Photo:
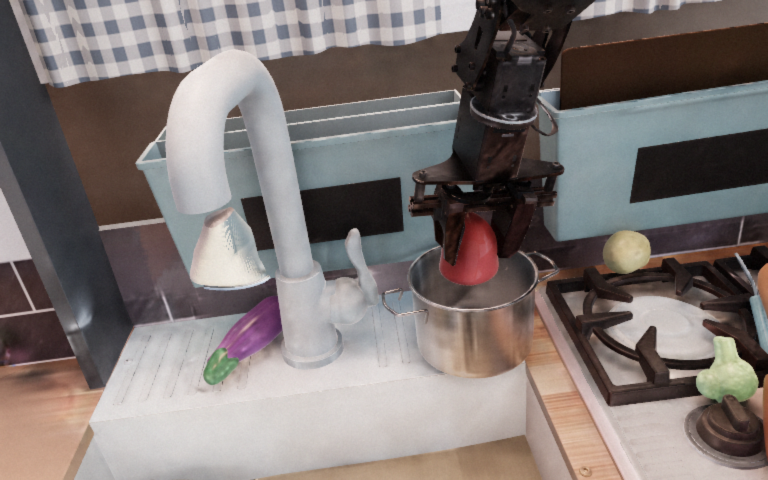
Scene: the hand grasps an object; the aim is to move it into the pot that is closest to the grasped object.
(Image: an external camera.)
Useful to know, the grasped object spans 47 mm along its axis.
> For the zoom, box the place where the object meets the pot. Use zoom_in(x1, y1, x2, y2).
zoom_in(360, 200, 580, 420)
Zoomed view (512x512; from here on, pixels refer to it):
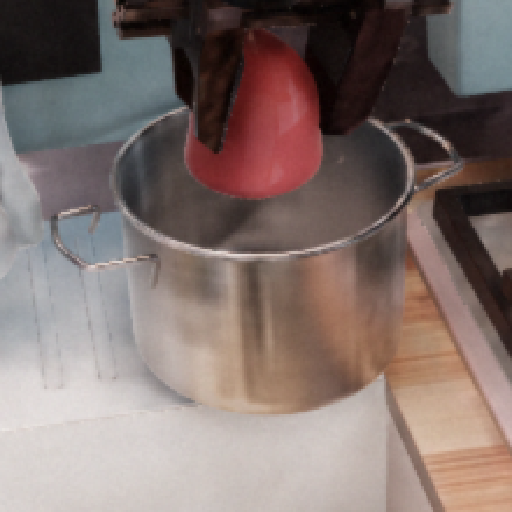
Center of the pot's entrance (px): (260, 167)
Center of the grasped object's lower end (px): (256, 168)
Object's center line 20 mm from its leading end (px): (255, 109)
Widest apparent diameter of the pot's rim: 292 px
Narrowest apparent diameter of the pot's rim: 155 px
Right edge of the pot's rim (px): (408, 162)
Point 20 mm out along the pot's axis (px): (258, 111)
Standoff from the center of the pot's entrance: 0.0025 m
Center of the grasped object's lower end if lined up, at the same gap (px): (260, 160)
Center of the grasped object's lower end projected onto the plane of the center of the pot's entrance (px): (256, 175)

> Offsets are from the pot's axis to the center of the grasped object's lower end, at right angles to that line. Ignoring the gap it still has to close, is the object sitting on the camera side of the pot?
Yes

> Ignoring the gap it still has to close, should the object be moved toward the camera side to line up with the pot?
No

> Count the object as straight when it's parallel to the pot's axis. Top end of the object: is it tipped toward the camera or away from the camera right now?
away

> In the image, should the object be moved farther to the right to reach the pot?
Yes

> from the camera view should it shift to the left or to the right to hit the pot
to the right
